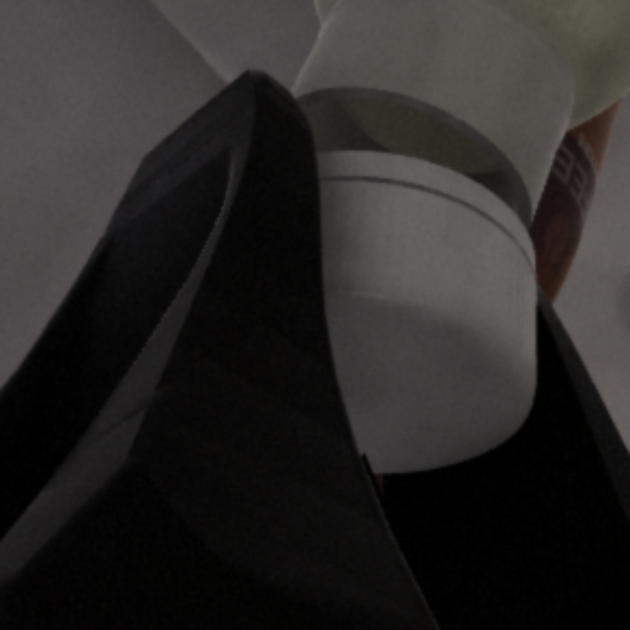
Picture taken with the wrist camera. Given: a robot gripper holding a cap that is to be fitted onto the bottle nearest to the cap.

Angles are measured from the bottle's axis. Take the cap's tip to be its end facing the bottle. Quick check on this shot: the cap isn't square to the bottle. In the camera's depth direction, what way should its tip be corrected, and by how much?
Toward the camera, 9°

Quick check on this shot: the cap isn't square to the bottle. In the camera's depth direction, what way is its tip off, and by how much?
Away from the camera, 9°

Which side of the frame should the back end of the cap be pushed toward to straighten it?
Left

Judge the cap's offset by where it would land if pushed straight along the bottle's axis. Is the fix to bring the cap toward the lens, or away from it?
Toward the lens, 2 mm.
